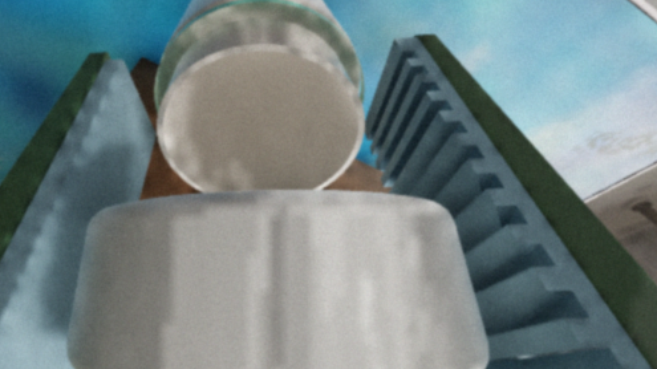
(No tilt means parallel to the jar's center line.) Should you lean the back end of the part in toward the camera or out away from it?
toward
